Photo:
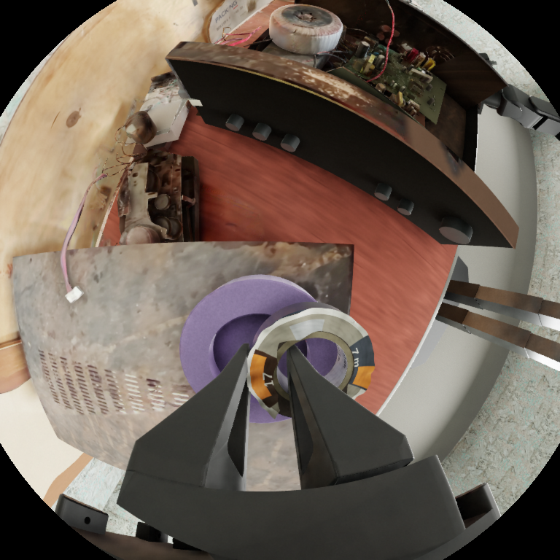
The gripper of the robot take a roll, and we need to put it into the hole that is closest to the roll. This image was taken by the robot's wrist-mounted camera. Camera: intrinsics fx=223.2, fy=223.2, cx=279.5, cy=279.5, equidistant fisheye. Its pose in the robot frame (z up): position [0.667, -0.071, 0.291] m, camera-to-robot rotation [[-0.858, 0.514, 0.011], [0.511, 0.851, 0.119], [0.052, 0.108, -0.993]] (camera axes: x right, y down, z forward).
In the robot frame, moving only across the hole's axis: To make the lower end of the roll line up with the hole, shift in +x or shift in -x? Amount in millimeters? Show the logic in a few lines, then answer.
Move right ≈ -27.8 mm, along [-0.91, 0.40, 0.00]
Move away from the camera ≈ 6.8 mm, along [0.40, 0.91, 0.00]
x: -27.8 × -0.91 + 6.8 × 0.4 = 28.0 mm
So: 28.0 mm +x
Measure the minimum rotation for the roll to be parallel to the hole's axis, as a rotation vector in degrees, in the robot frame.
[-1, 0, 0]
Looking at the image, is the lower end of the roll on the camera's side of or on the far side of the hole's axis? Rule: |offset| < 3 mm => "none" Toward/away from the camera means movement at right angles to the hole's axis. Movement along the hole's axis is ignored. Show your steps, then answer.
Leading end at (307, 356), hole at (259, 363)
Gap along the axis ≈ 12.6 mm
Pushed straight in, it lands at (303, 347)
Its miss has a component of 10.0 px towards the camera
Scale that way ≈ 1.48 px/mm
Offset = 10.0 / 1.48 = 6.8 mm
So: Camera's side
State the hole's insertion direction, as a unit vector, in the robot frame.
[0.00, 0.00, -1.00]
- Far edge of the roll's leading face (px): (311, 400)
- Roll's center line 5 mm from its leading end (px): (308, 359)
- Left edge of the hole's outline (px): (209, 366)
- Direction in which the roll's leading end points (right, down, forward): [-0.04, -0.09, 1.00]
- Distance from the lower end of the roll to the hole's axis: 28.6 mm
